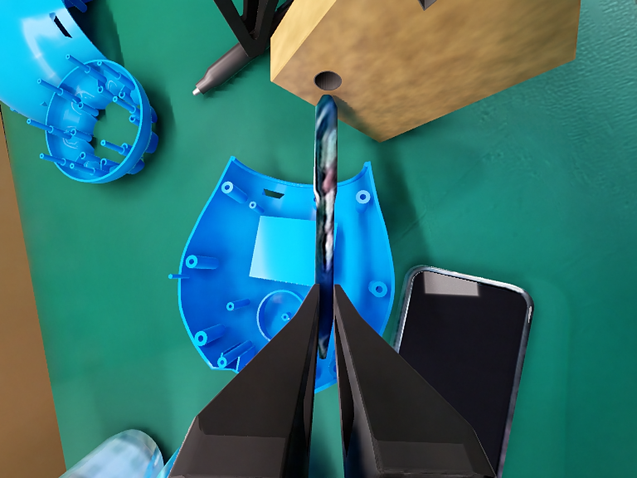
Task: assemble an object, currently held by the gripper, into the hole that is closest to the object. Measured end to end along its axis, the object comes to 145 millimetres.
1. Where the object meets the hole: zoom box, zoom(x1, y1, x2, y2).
zoom(280, 50, 420, 190)
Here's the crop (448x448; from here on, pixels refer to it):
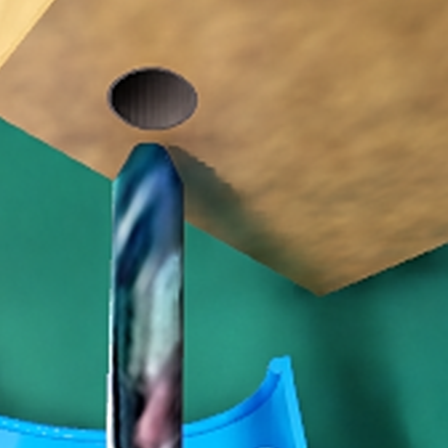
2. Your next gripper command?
Tilt the object's back end 3° toward the viewer, pivoting on its leading end. Shift the object 8 mm toward the viewer. Then slide it straight in.
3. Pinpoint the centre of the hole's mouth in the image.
(152, 100)
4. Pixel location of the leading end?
(149, 150)
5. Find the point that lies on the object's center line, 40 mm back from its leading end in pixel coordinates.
(146, 389)
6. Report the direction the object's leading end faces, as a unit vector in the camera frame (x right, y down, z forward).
[0.01, -1.00, -0.04]
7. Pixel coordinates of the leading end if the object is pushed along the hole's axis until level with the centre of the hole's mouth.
(149, 139)
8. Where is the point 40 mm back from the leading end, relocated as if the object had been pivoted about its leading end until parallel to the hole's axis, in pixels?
(150, 385)
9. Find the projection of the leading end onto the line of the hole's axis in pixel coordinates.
(152, 112)
